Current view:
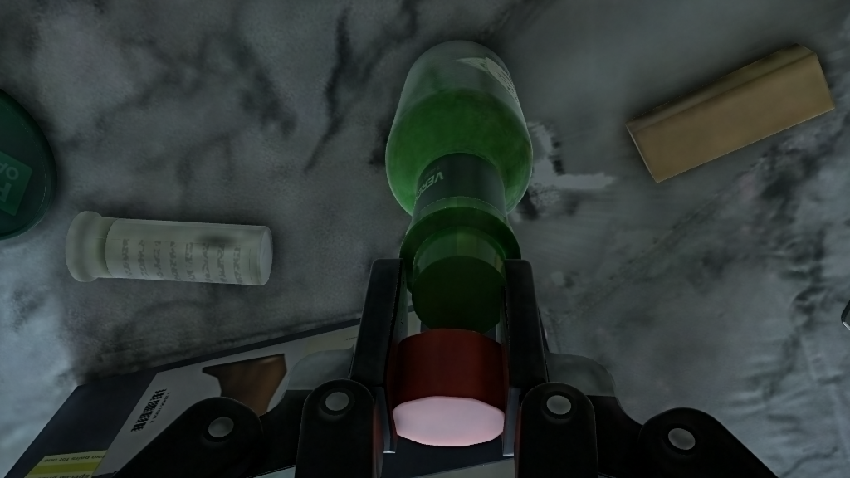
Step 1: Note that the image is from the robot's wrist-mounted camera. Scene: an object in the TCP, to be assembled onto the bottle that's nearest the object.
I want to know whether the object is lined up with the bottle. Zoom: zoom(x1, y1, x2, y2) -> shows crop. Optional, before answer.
zoom(310, 208, 580, 478)
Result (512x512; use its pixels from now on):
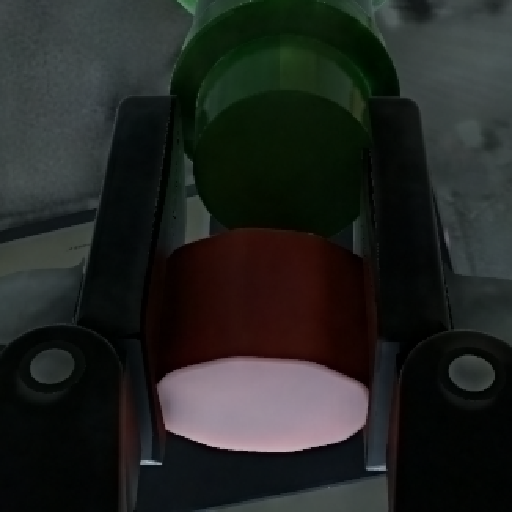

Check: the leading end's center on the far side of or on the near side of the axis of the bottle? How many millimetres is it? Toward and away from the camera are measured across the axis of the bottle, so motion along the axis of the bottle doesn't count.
far side, 10.1 mm

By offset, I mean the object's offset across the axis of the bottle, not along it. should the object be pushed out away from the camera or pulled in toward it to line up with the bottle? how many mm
pulled in toward the camera, 10.1 mm

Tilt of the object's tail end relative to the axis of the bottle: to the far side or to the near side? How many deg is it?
far side, 24°

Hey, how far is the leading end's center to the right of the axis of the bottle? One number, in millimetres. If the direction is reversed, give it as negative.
-1.9

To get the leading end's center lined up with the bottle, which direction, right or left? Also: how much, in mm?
right, 1.9 mm

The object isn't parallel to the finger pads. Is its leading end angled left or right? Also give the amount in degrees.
0°
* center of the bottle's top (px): (284, 172)
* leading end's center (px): (265, 283)
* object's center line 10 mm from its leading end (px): (263, 368)
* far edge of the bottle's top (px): (283, 249)
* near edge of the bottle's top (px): (286, 89)
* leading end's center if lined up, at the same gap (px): (284, 205)
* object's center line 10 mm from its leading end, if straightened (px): (263, 343)
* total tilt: 24°
